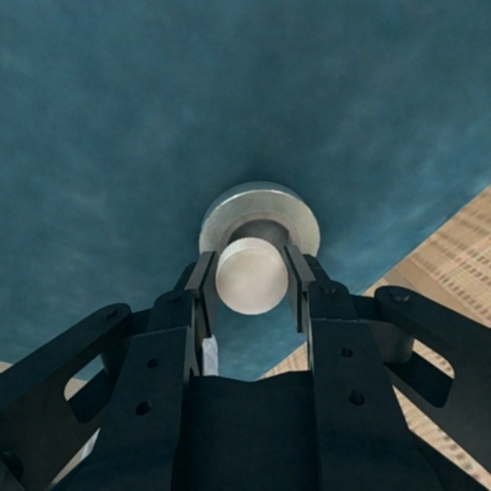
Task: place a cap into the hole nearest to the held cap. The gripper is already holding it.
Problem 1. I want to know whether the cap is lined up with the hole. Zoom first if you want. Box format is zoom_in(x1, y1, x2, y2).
zoom_in(160, 180, 320, 340)
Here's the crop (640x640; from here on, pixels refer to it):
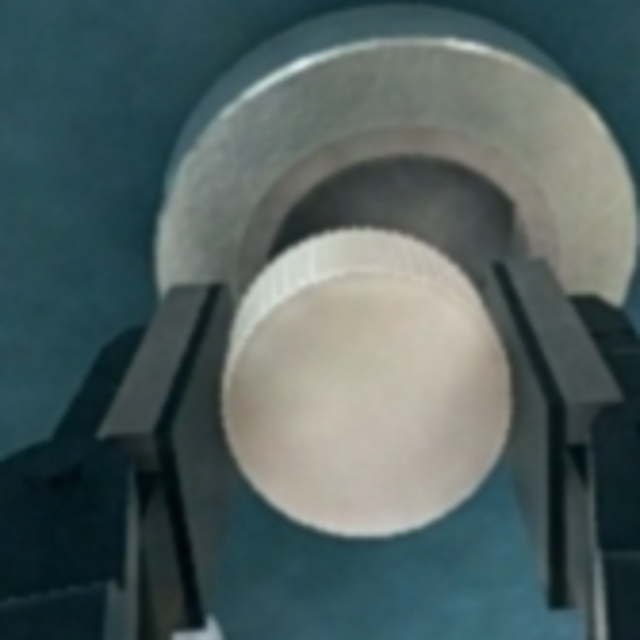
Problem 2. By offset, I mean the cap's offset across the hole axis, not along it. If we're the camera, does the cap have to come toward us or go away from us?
toward us
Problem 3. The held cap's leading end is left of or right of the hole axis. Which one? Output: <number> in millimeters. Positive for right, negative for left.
-6.9
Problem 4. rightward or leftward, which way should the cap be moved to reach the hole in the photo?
rightward
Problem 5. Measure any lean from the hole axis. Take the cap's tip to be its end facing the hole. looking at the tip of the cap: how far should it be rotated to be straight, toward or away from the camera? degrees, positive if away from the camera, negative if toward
-18°
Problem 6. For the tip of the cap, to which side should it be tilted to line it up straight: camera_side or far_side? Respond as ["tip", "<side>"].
["tip", "camera_side"]
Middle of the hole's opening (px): [399, 274]
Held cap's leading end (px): [360, 354]
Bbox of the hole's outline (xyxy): [266, 154, 530, 378]
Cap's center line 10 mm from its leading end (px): [364, 383]
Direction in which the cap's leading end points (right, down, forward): [-0.03, -0.24, 0.97]
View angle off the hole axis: 34 degrees
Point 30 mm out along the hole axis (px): [433, 422]
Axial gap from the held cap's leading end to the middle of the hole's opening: 13.7 mm
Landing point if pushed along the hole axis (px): [351, 293]
